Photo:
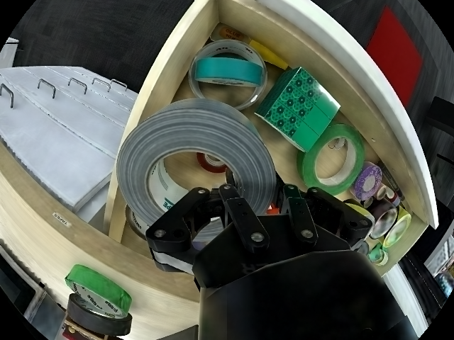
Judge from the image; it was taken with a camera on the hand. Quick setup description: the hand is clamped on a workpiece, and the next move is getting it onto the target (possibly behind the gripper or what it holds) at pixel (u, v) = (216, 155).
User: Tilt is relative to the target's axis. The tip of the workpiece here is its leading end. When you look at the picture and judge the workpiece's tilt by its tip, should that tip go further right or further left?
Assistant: The tip should go further right.
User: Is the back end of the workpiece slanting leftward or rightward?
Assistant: It slants rightward.
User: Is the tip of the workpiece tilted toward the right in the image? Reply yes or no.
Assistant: no
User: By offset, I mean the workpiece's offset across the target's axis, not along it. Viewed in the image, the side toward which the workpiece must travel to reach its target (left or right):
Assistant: Right
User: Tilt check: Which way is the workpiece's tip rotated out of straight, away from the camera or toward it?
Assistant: The tip is rotated 7° toward the camera.
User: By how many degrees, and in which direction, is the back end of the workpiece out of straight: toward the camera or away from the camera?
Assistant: 7°, away from the camera
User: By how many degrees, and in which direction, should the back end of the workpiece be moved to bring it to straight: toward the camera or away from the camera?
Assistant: 7°, toward the camera
